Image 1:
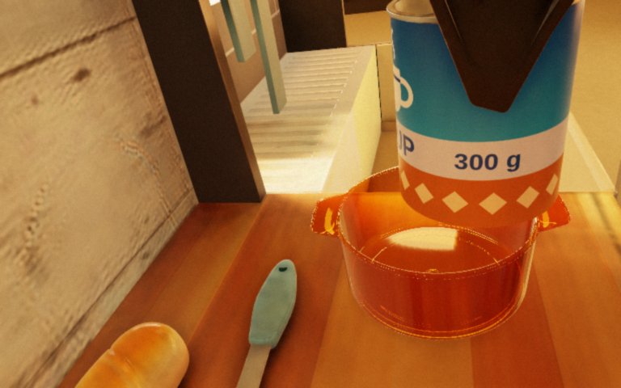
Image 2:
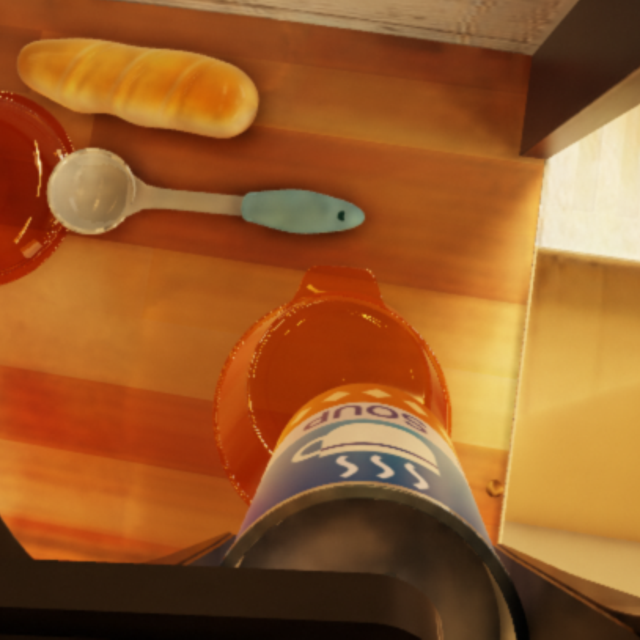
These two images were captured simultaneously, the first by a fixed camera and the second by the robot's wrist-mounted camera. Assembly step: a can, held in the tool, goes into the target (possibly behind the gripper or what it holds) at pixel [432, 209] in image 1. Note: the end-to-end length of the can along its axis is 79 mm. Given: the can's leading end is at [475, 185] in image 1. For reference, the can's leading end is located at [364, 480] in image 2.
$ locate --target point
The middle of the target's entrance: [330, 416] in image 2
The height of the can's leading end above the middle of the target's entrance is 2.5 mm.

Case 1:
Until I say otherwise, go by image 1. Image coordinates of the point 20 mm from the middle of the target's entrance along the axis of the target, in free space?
[431, 168]
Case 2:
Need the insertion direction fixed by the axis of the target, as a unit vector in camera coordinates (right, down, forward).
[0.15, 0.84, 0.52]
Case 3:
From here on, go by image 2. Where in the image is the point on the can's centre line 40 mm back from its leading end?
[363, 547]
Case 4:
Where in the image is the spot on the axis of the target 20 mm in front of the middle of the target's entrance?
[325, 437]
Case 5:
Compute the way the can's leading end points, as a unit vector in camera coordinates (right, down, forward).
[0.02, 0.08, 1.00]
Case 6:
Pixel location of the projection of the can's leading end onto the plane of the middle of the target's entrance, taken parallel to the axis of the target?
[364, 477]
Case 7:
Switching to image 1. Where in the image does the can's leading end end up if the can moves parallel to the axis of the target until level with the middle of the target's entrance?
[474, 190]
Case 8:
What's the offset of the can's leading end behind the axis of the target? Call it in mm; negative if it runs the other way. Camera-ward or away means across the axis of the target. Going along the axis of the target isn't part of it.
15.4
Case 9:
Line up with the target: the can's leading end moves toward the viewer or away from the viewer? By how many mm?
Toward, 15.4 mm
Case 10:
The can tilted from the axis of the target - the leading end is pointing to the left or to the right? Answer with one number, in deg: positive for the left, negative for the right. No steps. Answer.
0
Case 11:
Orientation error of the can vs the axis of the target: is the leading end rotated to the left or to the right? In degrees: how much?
0°
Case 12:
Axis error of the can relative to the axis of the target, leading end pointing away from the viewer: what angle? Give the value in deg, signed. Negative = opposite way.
-1
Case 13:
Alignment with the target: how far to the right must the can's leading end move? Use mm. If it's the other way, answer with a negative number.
-17.8
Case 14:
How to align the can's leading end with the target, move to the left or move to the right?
Left
